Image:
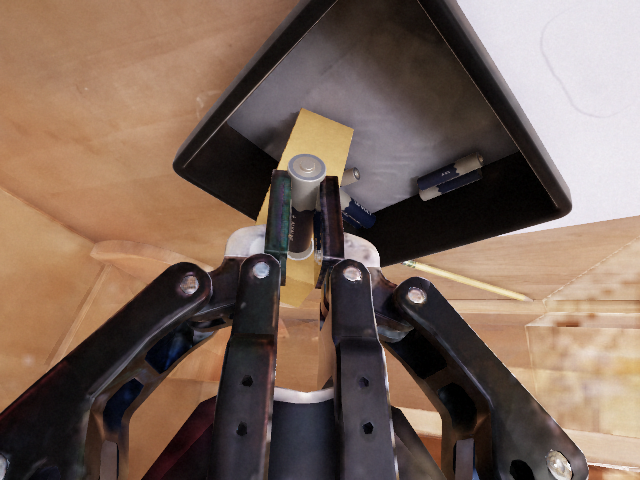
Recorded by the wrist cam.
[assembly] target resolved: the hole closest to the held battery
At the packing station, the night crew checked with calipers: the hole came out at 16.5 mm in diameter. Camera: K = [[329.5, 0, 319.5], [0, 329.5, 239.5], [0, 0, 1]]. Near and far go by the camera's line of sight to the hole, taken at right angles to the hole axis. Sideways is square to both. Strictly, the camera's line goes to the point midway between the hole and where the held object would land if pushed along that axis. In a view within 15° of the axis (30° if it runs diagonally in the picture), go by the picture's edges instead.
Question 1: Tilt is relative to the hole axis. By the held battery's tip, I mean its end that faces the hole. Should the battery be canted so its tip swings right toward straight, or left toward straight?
Left
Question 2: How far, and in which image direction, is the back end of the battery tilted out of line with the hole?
10° to the left
